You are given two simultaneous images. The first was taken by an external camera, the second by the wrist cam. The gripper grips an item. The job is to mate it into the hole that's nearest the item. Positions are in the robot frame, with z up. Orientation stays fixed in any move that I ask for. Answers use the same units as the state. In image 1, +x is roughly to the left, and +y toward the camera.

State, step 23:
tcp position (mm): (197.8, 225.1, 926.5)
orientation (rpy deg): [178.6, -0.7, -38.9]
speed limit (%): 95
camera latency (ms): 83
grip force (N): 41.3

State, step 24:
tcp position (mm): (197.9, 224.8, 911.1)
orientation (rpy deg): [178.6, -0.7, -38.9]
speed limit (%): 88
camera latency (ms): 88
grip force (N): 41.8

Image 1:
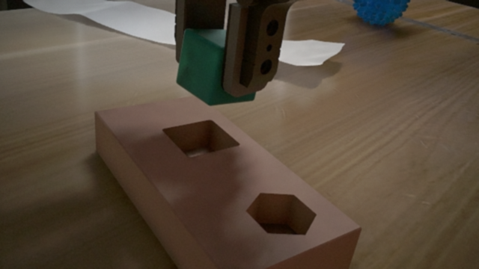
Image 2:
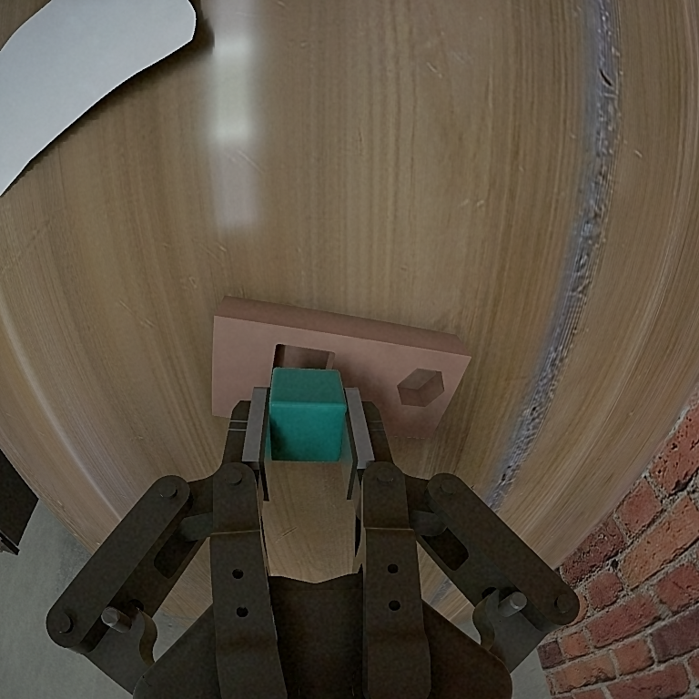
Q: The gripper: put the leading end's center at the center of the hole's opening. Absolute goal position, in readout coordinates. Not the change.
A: (202.1, 227.4, 888.4)

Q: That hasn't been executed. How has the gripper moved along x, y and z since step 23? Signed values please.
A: (0.1, -0.3, -15.4)
